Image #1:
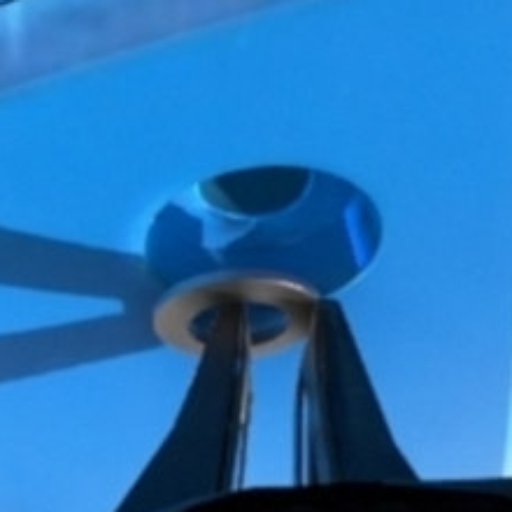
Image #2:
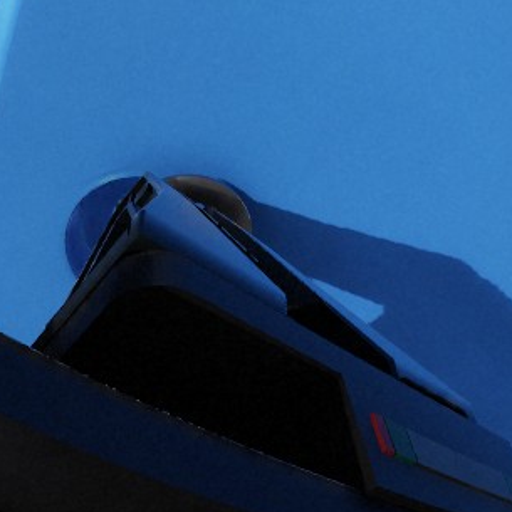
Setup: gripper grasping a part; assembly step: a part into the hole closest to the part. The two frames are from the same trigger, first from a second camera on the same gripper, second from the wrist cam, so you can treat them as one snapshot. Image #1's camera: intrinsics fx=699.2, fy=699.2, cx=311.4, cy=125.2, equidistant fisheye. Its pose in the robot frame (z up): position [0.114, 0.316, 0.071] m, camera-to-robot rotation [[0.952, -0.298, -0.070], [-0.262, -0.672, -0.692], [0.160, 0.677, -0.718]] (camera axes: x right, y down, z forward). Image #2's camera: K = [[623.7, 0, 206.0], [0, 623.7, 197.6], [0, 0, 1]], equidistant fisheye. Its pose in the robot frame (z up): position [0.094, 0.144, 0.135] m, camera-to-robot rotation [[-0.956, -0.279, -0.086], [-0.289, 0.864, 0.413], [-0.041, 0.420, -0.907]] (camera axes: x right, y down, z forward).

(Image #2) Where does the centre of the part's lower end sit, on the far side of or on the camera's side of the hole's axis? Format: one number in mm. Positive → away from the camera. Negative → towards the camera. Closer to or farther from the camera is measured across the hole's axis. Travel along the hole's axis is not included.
-9.9

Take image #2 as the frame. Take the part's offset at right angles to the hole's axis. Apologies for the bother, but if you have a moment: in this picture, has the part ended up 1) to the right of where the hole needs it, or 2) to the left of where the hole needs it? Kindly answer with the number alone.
1

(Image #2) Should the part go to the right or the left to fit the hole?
It should go to the left.

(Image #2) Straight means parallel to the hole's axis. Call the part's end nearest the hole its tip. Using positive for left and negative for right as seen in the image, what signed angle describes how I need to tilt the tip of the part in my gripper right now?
-2°

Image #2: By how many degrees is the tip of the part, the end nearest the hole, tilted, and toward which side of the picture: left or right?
2° to the left
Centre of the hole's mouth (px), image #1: (264, 249)
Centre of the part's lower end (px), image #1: (237, 312)
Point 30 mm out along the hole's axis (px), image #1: (289, 413)
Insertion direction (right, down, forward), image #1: [-0.16, -0.68, 0.72]
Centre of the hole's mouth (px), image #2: (143, 251)
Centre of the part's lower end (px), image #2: (188, 232)
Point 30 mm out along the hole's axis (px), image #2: (124, 321)
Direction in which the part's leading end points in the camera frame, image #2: [-0.01, -0.38, 0.92]
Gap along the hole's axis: 3.7 mm
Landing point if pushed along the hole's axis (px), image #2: (189, 224)
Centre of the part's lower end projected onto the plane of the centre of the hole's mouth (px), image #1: (235, 295)

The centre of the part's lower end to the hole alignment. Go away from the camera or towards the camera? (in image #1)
Towards

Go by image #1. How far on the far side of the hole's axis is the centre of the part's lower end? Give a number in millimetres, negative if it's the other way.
12.8
